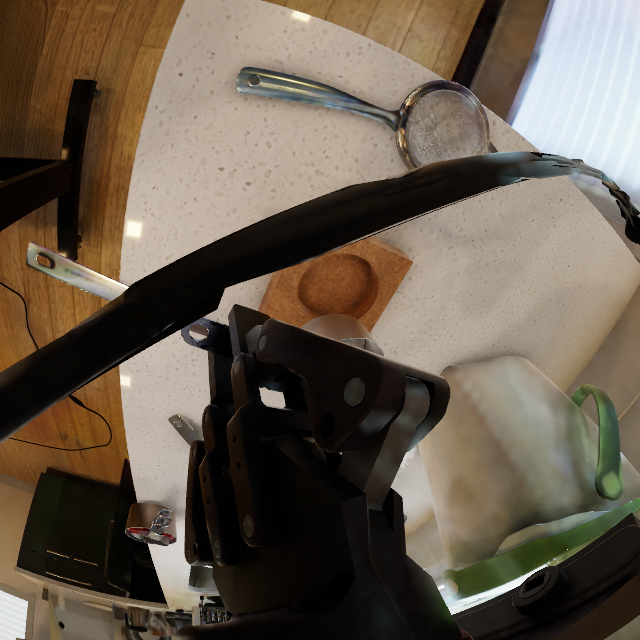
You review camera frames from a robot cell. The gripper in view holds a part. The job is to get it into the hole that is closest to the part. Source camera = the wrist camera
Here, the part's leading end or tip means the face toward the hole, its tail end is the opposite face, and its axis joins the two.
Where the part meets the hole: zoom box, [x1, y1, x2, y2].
[230, 210, 440, 420]
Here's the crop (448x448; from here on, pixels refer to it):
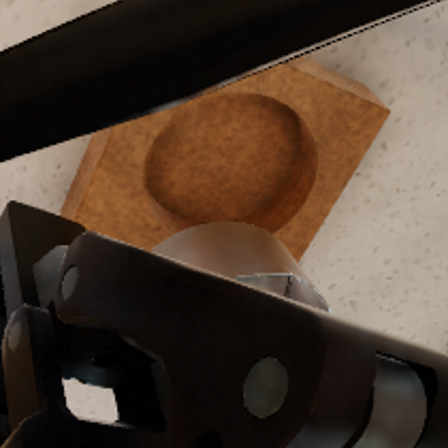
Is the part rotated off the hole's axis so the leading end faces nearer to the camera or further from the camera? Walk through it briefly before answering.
If it were straight, the part would be seen about 41° from end-on
It's seen about 43° from end-on
Its tail end leans 43 - 41 = 2° further from the camera, so its leading end points nearer to the camera
So: Nearer
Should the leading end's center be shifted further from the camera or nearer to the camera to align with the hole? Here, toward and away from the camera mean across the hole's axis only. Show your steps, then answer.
Leading end at (210, 291), hole at (231, 175)
Gap along the axis ≈ 32.1 mm
Pushed straight in, it lands at (190, 230)
Its miss has a component of 36.8 px further from the camera
Scale that way ≈ 2.57 px/mm
Offset = 36.8 / 2.57 = 14.3 mm
So: Nearer
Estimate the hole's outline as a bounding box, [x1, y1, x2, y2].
[143, 93, 317, 249]
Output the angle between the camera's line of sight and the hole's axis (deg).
33°
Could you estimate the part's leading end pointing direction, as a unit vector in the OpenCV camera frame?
[-0.23, -0.58, 0.78]
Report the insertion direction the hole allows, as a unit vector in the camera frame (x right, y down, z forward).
[-0.18, -0.56, 0.81]
